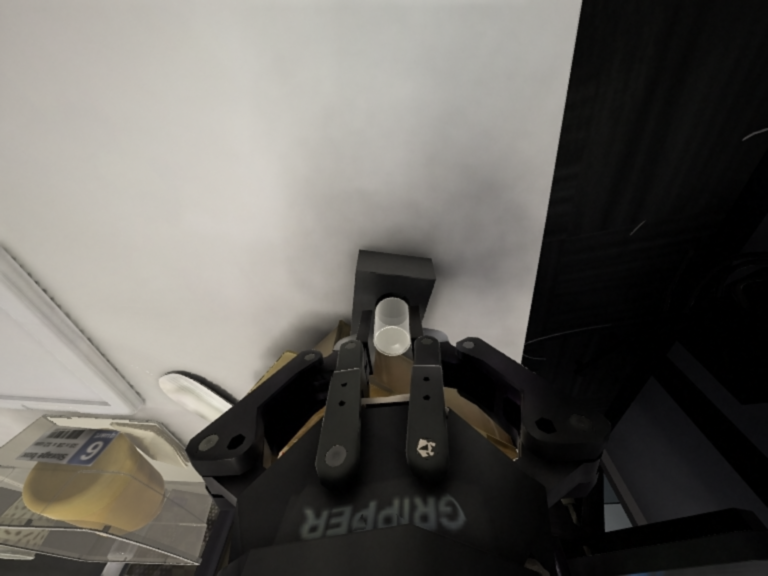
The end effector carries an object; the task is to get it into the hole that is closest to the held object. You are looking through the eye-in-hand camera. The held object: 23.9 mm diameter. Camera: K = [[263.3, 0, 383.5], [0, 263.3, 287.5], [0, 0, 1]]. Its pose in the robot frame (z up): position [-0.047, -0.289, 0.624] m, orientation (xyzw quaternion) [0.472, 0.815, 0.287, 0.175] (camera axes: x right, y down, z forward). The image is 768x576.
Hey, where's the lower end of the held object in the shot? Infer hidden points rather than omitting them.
(392, 312)
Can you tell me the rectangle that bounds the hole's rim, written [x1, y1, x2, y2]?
[375, 292, 410, 318]
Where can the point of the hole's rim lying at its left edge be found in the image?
(375, 306)
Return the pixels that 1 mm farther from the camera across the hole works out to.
1.0
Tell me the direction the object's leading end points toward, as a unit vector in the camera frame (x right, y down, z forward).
[0.04, -0.43, 0.90]
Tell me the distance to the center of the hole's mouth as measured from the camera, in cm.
18.6 cm
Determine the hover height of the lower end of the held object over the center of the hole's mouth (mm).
4.8
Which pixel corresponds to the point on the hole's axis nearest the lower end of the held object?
(392, 310)
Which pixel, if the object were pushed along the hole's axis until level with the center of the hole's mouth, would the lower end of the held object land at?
(392, 307)
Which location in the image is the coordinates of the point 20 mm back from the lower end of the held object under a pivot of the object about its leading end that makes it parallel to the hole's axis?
(392, 334)
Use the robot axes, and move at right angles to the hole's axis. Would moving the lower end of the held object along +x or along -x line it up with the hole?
-x
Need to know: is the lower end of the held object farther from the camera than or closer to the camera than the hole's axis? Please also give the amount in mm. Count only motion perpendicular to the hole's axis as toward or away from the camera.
1.9 mm farther
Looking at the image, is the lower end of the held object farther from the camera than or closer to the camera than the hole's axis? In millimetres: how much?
1.9 mm farther
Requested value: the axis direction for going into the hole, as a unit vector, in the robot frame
[0.00, 0.00, -1.00]
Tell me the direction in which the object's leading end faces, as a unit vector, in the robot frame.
[0.19, 0.14, -0.97]
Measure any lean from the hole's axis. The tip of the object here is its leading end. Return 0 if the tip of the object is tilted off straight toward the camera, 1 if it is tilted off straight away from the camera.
1
